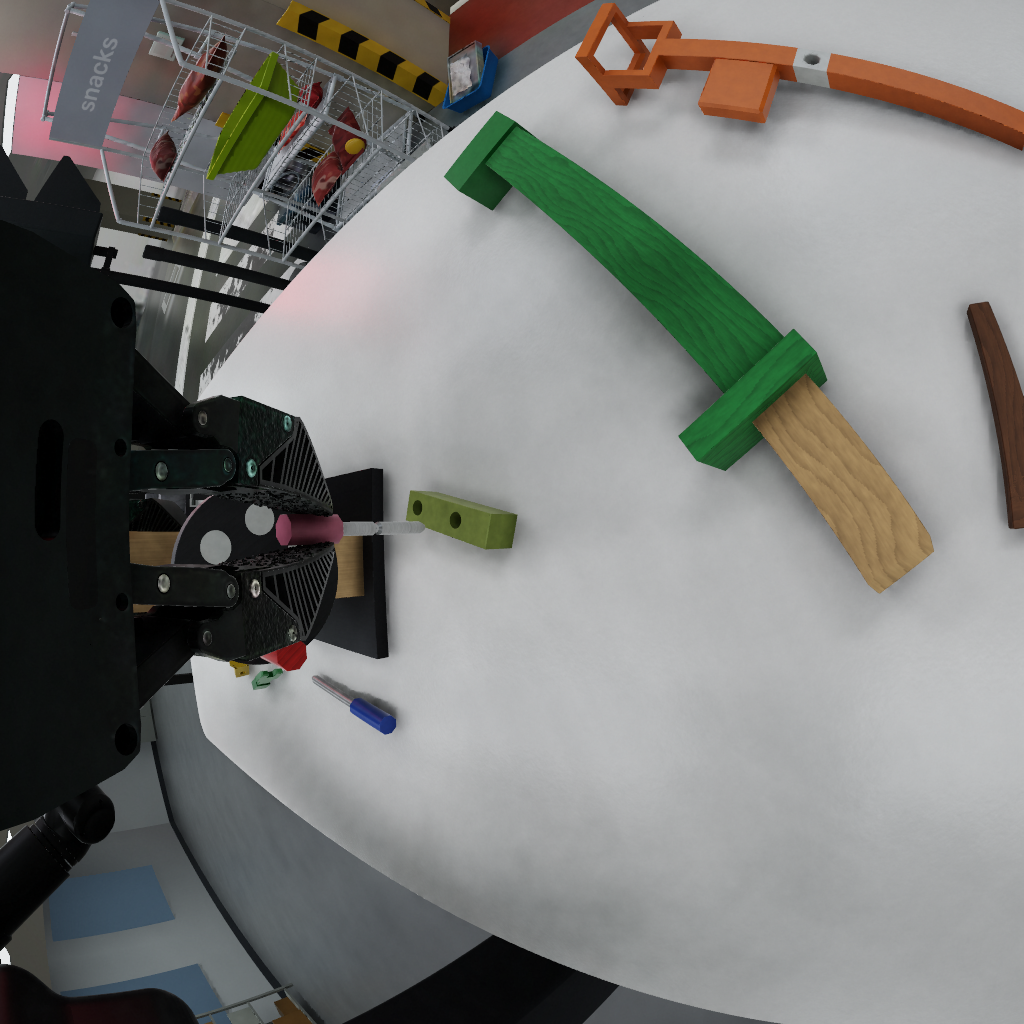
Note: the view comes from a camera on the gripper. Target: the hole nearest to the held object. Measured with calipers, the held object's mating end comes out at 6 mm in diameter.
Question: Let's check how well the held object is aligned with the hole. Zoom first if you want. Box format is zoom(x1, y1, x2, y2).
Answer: zoom(360, 450, 480, 570)
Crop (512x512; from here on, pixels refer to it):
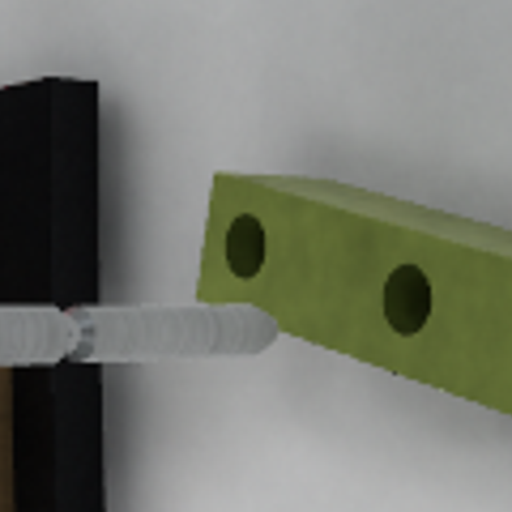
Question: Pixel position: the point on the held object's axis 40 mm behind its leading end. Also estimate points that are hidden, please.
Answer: (9, 335)
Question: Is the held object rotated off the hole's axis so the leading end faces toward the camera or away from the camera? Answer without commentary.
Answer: away
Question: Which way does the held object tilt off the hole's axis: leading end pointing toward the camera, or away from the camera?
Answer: away
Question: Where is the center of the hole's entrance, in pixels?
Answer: (406, 299)
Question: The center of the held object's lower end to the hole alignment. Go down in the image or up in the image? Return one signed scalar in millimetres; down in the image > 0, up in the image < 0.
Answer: -4
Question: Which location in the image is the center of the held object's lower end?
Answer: (269, 330)
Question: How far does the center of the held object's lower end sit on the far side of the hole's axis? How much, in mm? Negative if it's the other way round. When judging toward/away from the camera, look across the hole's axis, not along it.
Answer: 2
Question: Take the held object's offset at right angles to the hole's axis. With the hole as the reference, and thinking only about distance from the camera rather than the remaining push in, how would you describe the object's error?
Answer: Further from the camera than the target
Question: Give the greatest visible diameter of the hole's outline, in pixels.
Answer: 72 px
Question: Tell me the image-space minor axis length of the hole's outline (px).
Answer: 49 px
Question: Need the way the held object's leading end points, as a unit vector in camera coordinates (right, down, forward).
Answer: [0.53, 0.01, 0.85]
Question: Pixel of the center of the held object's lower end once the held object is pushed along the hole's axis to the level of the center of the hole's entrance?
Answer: (398, 330)
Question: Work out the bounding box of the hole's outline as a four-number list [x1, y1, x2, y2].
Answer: [382, 263, 431, 336]
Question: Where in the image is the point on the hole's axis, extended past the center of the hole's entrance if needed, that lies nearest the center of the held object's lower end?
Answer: (278, 298)
